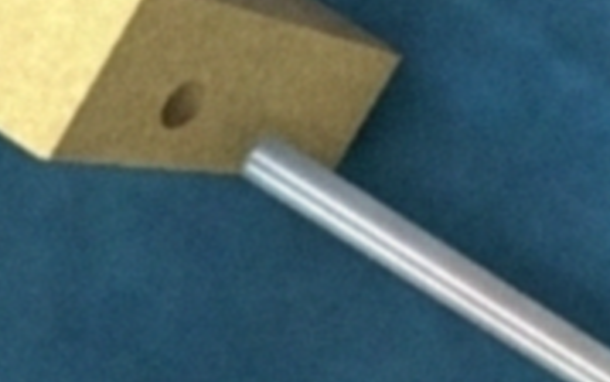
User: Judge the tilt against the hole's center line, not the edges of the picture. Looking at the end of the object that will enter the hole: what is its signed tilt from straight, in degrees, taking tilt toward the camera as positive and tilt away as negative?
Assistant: 3.0°
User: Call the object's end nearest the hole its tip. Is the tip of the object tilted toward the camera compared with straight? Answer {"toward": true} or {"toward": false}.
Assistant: {"toward": true}
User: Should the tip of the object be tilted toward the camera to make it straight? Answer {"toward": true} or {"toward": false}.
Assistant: {"toward": false}
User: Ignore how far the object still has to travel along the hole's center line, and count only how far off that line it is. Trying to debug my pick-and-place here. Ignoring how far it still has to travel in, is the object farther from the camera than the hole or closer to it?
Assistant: Farther
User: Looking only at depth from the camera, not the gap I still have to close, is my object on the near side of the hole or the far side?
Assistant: It's on the far side.
